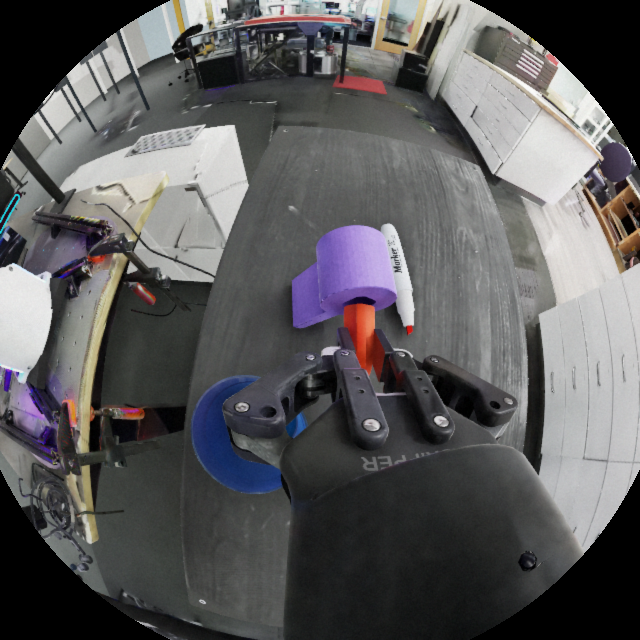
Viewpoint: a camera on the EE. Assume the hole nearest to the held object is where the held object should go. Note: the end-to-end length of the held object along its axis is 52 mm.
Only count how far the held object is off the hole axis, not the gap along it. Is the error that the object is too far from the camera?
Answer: Yes
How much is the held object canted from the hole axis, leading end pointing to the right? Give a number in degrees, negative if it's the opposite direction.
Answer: +6
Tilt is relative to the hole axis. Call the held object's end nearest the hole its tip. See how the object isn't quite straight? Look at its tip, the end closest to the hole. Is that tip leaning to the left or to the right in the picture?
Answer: Right
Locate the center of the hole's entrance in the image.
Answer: x=359, y=303
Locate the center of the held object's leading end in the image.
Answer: x=359, y=307
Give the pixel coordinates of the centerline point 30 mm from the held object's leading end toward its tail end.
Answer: x=359, y=347
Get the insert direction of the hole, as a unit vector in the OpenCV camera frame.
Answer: [-0.06, -0.96, 0.29]
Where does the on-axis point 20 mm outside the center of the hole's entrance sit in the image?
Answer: x=362, y=330
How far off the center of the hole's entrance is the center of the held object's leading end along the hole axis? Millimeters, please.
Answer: 1.5 mm
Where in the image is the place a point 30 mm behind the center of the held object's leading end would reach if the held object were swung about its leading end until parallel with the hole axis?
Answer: x=363, y=347
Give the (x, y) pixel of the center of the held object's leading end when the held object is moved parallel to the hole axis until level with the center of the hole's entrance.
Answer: x=359, y=305
